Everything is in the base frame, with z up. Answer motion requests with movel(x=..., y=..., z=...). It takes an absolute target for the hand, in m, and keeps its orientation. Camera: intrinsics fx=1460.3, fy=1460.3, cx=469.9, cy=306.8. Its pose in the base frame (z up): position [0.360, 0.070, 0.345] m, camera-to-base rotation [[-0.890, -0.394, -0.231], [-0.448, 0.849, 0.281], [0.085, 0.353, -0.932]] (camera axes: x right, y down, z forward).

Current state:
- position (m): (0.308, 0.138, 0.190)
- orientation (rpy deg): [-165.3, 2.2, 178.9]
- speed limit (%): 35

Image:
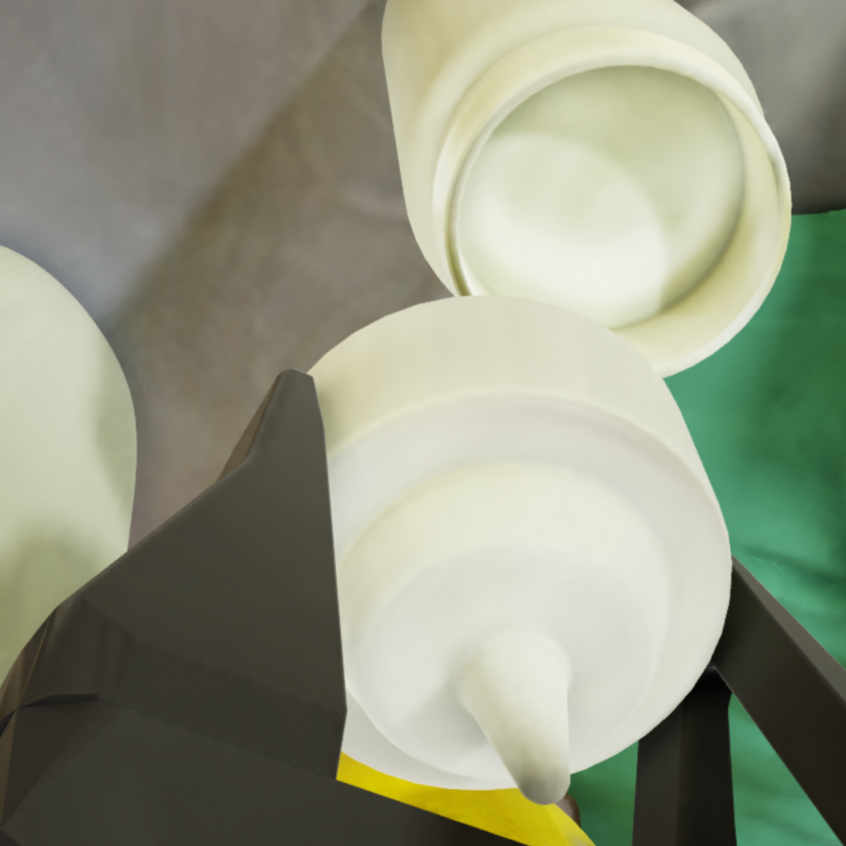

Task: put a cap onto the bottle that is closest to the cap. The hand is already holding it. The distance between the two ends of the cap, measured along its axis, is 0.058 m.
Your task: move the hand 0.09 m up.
movel(x=0.308, y=0.138, z=0.280)
